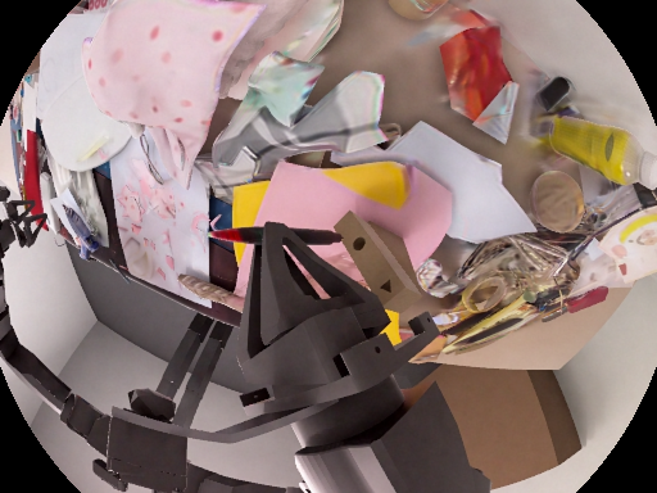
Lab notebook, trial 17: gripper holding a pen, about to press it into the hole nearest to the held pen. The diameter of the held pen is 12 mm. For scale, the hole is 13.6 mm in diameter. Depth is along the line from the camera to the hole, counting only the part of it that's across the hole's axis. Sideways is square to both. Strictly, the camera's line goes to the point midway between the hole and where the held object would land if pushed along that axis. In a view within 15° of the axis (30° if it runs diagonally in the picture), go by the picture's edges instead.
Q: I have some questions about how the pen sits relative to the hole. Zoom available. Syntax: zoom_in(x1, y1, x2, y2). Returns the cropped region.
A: zoom_in(270, 170, 400, 300)
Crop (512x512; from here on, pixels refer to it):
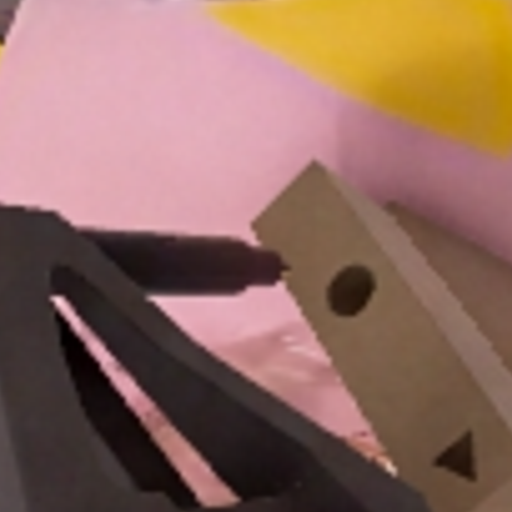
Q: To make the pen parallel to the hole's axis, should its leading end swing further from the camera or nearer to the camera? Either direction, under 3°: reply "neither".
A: nearer
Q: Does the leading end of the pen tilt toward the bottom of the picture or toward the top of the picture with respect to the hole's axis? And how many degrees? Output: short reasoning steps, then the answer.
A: Leading end at (288, 267)
30 mm back along its center line: (192, 264)
If it were straight, that would be at (194, 211)
The difference has a component of 45.5 px toward the bottom of the picture
At about 5.12 px/mm, that's 45.5 / 5.12 = 8.9 mm
Its back end leans asin(8.9 / 30) = 17° that way, so its leading end points toward the top of the picture
Final answer: 17° up
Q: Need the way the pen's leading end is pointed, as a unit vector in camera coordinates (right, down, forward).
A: [0.66, -0.01, 0.75]
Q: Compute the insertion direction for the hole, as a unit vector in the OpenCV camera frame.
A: [0.65, 0.34, 0.67]
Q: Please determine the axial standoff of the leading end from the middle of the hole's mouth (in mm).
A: 22.3
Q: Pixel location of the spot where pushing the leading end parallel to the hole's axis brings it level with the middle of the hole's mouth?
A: (346, 302)
